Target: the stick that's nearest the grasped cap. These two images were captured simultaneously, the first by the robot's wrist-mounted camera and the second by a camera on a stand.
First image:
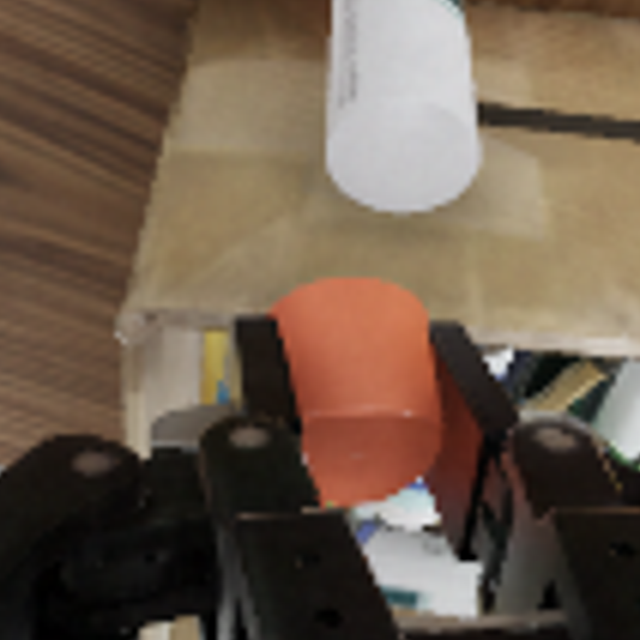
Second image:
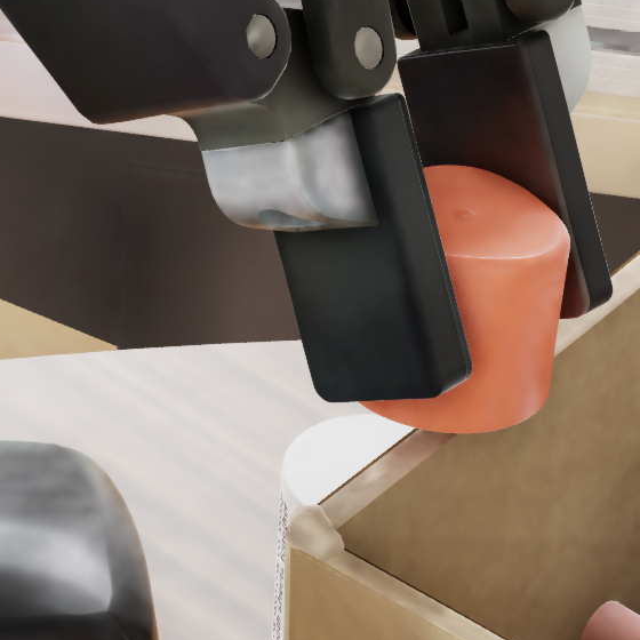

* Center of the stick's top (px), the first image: [403, 158]
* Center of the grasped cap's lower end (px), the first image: [345, 333]
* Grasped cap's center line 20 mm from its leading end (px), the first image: [353, 436]
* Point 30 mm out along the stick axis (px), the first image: [405, 292]
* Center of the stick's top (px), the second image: [376, 470]
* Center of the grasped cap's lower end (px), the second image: [442, 377]
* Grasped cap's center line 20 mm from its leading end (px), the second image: [459, 244]
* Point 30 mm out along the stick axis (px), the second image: [390, 294]
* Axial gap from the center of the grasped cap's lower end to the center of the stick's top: 27.6 mm
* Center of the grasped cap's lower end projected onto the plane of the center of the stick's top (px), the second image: [427, 540]
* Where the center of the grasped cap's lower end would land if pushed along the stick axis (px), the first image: [349, 212]

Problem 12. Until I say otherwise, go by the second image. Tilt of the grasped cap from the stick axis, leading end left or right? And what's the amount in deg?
Left, 2°

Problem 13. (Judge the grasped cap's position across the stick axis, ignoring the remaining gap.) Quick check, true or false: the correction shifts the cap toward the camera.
False

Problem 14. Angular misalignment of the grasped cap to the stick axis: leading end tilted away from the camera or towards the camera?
Towards

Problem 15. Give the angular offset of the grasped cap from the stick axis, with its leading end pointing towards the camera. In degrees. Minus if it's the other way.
6

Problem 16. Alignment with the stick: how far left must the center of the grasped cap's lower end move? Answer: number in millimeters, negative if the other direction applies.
7.7

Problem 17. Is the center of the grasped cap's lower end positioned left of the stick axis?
No

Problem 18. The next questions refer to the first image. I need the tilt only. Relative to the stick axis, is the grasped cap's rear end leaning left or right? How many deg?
Right, 6°
